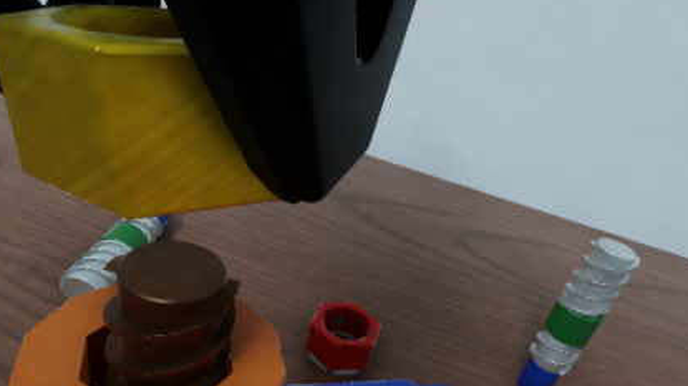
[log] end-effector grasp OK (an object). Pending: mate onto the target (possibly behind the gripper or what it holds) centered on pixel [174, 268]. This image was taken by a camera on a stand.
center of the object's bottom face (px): [183, 162]
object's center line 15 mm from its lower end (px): [172, 31]
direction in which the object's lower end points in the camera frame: [-0.09, 0.86, 0.50]
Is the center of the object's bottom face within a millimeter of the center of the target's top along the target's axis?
no
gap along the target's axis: 20.4 mm
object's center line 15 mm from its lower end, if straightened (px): [190, 36]
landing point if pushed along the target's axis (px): [175, 290]
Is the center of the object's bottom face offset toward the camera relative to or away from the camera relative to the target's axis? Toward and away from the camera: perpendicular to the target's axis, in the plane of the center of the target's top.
toward
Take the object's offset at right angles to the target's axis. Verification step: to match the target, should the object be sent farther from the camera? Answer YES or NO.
YES
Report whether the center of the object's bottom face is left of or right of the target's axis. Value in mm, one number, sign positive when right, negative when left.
0.4
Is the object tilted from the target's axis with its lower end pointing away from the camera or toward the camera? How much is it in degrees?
toward, 5°
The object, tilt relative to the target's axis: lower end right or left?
right
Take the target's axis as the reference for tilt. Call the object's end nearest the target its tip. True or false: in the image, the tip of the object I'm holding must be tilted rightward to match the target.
False
